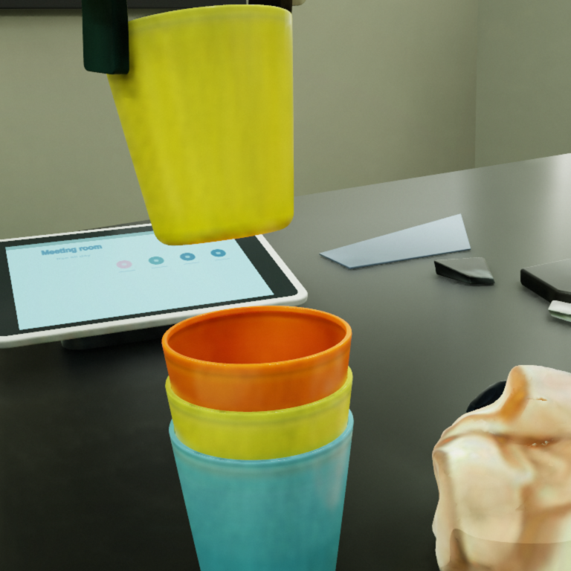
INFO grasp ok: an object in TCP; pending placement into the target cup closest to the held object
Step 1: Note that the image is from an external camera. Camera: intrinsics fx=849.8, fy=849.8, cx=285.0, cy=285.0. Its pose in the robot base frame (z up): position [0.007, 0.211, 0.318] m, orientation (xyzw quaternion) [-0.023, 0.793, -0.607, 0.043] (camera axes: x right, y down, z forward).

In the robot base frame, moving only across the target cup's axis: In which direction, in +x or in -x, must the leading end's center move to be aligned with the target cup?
-x

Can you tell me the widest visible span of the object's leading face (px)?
127

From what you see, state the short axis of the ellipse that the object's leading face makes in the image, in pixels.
7

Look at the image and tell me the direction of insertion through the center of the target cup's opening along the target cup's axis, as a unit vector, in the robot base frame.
[0.00, 0.00, -1.00]

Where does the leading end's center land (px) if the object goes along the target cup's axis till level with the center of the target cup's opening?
(231, 326)

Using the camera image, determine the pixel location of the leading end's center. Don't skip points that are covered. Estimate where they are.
(226, 237)

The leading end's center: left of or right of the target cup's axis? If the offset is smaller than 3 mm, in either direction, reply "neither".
left

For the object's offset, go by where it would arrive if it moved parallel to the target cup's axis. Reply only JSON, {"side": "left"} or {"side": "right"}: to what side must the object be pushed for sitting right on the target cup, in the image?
{"side": "right"}

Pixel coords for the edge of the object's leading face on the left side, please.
(163, 246)

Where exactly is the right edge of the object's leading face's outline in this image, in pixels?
(289, 228)

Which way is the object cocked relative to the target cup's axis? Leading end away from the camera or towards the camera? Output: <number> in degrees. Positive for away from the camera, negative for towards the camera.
-9

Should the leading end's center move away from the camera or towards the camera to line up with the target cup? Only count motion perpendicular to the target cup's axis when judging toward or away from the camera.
towards

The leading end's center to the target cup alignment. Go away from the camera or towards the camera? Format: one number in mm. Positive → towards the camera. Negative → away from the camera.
9.8

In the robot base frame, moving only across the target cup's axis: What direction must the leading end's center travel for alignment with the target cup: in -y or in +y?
+y

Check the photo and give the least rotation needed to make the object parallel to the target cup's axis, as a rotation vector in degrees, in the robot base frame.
[-8, -6, 0]

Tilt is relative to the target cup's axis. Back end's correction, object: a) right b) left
a

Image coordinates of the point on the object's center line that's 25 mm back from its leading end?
(217, 176)

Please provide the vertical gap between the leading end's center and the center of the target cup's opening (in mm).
38.3

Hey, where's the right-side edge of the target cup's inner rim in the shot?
(346, 327)

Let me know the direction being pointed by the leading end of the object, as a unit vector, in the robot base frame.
[-0.11, 0.13, -0.98]

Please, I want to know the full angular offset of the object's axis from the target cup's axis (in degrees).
10
